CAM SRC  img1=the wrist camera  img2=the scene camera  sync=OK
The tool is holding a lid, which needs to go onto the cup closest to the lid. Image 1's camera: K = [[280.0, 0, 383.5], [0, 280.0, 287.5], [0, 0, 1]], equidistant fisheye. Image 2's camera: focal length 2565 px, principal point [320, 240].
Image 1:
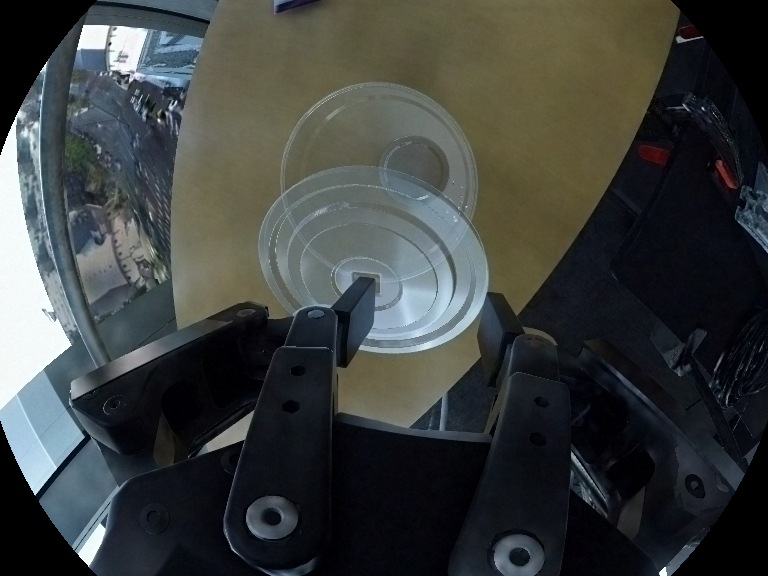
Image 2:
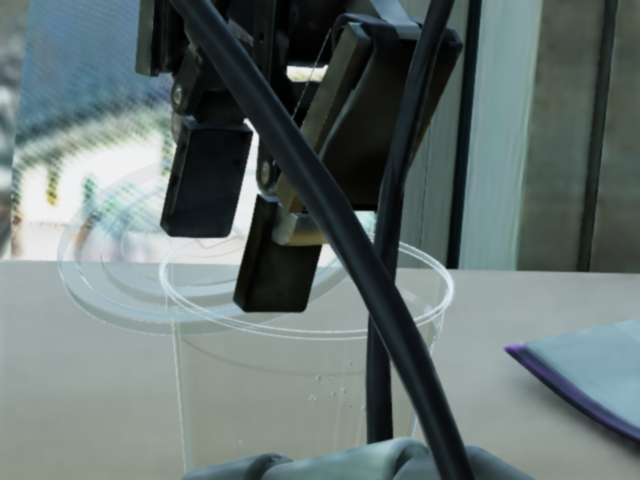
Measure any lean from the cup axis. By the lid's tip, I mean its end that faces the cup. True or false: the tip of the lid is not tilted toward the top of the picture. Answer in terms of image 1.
False

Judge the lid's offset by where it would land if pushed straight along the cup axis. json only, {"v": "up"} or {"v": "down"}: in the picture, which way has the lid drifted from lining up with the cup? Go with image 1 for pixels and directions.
{"v": "down"}

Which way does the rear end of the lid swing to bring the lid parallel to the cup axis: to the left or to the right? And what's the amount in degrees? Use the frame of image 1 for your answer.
Left, 5 degrees
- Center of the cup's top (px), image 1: [368, 186]
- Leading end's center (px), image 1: [368, 278]
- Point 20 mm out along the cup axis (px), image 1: [351, 192]
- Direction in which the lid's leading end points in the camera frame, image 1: [0.18, -0.68, 0.71]
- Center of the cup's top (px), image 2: [306, 275]
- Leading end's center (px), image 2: [217, 243]
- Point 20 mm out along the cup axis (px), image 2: [310, 217]
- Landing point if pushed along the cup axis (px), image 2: [214, 296]
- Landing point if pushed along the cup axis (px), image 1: [380, 262]
